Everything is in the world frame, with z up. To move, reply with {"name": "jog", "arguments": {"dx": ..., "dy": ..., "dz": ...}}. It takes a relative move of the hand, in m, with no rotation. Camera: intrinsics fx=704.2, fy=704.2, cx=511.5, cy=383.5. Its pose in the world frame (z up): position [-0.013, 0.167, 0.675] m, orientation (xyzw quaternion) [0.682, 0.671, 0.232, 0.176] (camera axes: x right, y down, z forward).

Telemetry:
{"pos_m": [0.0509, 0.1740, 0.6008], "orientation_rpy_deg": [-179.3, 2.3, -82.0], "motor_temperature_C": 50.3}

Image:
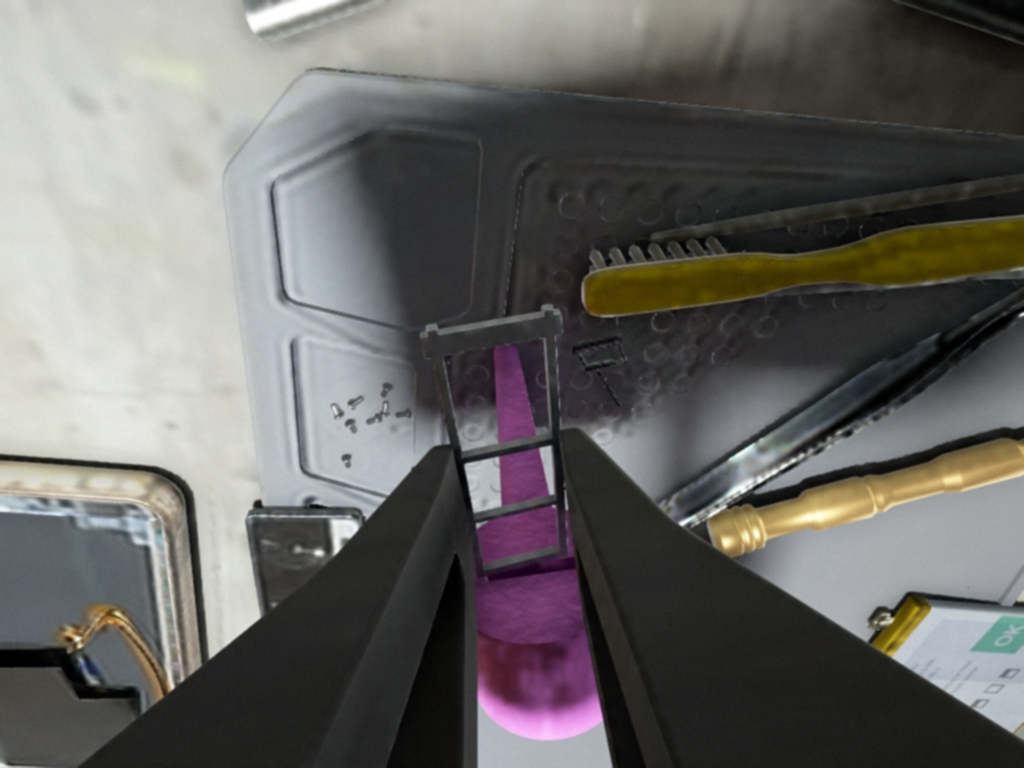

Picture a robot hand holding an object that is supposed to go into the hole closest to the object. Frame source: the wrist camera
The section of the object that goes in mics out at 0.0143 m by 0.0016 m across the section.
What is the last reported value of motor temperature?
50.3 C
